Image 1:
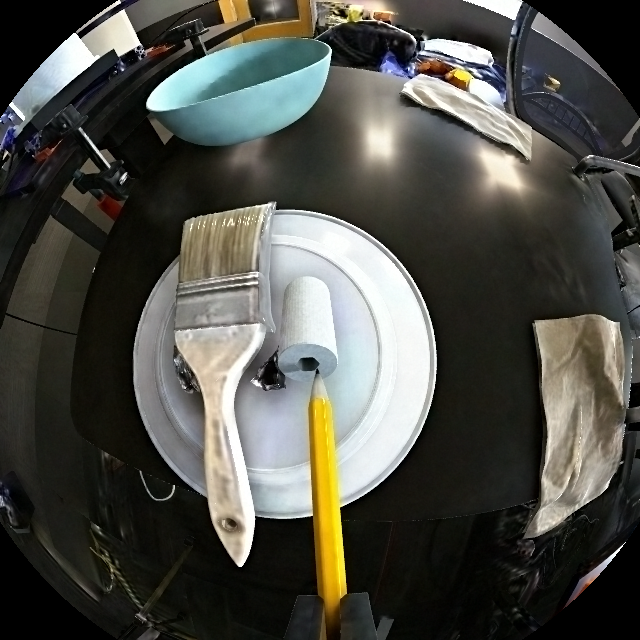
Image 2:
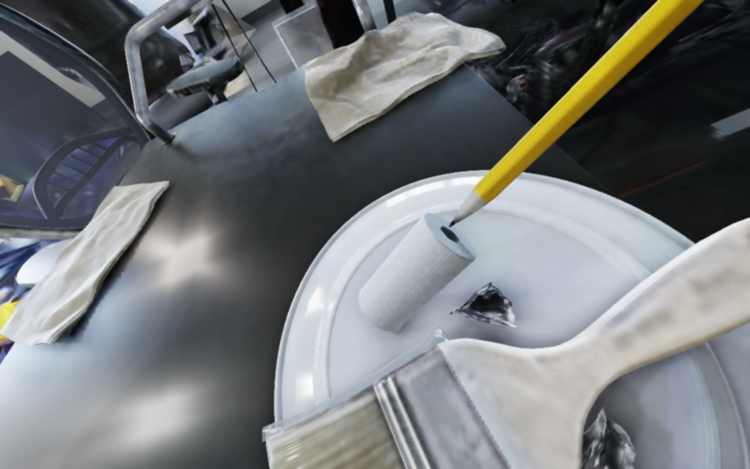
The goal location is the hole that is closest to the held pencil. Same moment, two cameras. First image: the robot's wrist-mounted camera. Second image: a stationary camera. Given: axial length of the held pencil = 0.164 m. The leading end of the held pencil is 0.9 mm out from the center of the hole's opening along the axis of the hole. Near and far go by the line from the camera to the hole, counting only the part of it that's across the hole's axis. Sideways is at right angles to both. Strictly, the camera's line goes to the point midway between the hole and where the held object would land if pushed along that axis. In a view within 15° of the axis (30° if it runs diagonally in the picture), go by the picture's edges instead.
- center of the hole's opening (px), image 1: (307, 364)
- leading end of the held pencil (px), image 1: (317, 368)
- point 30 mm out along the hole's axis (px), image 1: (309, 443)
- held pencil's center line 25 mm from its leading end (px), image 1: (321, 435)
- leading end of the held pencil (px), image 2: (449, 226)
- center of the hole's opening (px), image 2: (450, 234)
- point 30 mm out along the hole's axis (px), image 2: (526, 155)
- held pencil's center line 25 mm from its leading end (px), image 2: (510, 166)
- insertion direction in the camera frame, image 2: [-0.53, 0.70, 0.48]
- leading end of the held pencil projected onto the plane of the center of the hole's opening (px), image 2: (447, 228)
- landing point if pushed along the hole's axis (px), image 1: (317, 366)

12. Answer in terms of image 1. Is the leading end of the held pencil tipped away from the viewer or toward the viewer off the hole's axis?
toward

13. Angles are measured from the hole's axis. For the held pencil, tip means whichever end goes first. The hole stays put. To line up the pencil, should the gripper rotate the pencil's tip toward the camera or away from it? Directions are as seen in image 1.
Rotate the tip 6° away from the camera.

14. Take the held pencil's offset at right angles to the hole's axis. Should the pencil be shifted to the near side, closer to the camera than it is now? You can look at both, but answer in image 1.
Yes

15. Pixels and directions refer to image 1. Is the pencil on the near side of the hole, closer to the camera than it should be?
No

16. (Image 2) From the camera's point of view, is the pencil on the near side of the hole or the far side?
The far side.

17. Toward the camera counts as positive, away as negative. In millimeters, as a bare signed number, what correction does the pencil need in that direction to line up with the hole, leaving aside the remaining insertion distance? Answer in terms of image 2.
3.1
